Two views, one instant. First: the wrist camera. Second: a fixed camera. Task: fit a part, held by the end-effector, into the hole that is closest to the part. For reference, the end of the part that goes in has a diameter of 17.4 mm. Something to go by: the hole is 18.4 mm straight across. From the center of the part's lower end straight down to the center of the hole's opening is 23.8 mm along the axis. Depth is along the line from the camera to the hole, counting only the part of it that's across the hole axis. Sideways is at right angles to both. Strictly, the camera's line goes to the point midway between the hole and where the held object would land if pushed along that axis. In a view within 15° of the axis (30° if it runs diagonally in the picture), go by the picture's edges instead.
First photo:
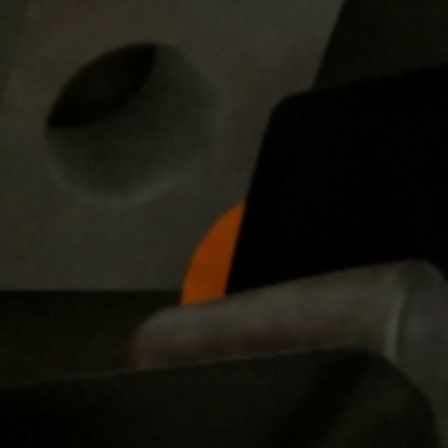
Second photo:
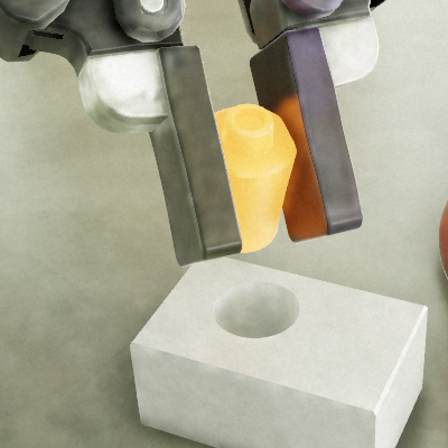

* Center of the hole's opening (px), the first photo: (134, 127)
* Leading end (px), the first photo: (255, 277)
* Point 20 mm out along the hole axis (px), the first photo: (218, 236)
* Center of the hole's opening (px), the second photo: (256, 309)
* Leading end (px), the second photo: (238, 222)
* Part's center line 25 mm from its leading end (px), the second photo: (248, 132)
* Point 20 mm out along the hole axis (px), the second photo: (252, 232)
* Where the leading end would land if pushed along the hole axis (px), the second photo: (244, 314)
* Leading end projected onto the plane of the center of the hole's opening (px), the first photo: (152, 143)
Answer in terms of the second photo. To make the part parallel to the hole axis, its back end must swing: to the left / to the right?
Left
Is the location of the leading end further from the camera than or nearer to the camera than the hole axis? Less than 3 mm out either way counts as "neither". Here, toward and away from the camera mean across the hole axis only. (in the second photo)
neither
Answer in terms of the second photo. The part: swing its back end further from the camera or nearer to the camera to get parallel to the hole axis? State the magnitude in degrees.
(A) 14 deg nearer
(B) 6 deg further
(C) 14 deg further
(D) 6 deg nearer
C
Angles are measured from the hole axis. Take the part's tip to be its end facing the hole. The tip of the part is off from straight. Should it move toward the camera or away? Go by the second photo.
toward
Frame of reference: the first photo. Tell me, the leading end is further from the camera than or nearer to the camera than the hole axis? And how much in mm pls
Further, 3 mm
